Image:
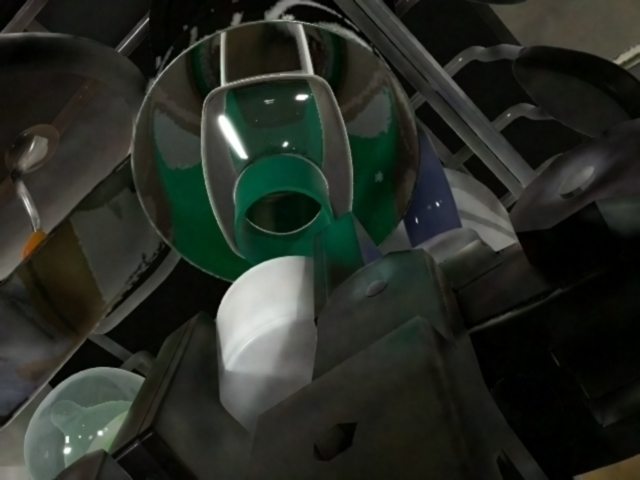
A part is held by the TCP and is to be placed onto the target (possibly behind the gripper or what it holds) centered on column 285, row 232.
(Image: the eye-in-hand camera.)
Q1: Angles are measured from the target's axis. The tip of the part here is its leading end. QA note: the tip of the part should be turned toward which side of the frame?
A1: Right
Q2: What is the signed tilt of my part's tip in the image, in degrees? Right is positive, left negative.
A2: -4.0°
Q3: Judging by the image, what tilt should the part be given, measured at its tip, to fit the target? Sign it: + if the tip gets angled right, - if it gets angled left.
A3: 4.0°
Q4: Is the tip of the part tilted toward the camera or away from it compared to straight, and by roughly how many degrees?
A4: Away from the camera, 5.8°
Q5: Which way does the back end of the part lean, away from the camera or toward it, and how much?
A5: Toward the camera, 5.8 degrees.
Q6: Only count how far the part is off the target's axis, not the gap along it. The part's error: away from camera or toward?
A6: Toward the camera.
